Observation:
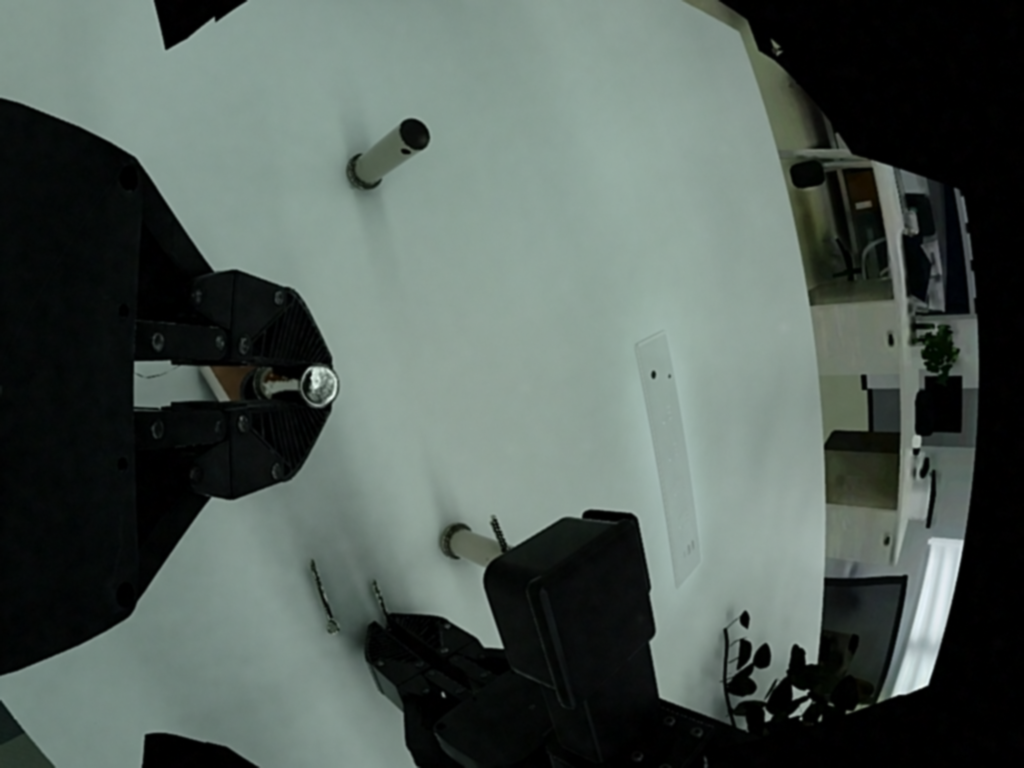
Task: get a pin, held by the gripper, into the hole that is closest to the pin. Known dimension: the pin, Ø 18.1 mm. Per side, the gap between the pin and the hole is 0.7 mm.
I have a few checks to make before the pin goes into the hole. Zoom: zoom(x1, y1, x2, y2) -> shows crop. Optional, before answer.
zoom(170, 330, 340, 500)
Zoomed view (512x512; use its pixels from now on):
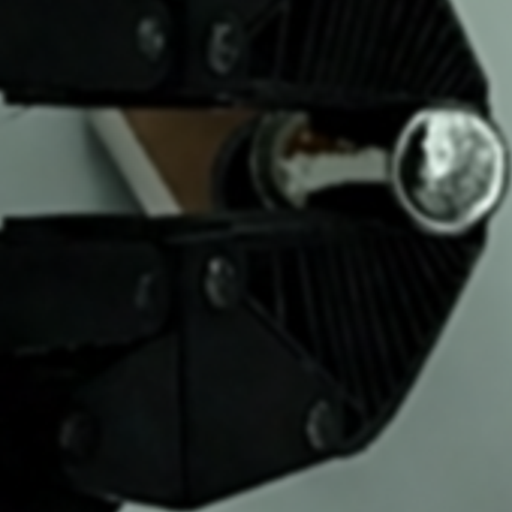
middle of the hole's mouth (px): (281, 186)
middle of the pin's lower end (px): (312, 160)
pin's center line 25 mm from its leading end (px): (356, 162)
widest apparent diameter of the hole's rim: 123 px
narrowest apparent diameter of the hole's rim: 114 px
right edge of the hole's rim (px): (338, 186)
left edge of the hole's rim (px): (223, 187)
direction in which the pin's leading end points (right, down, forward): [-0.63, -0.01, 0.78]
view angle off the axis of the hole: 14°
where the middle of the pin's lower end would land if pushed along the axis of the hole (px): (258, 161)
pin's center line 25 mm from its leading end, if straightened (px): (363, 158)
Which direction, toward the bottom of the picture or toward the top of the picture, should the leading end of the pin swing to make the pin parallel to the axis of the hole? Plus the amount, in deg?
1° down
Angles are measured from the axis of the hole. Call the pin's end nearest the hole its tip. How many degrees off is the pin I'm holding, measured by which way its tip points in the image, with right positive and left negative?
2°
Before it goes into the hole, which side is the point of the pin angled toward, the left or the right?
It's angled toward the right.
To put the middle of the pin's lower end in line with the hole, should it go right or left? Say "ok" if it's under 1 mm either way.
right
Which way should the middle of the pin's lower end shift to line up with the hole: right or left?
right
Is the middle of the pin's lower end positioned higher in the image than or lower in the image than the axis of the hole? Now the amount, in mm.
4.0 mm higher
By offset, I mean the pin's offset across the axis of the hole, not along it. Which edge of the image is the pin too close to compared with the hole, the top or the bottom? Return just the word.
top
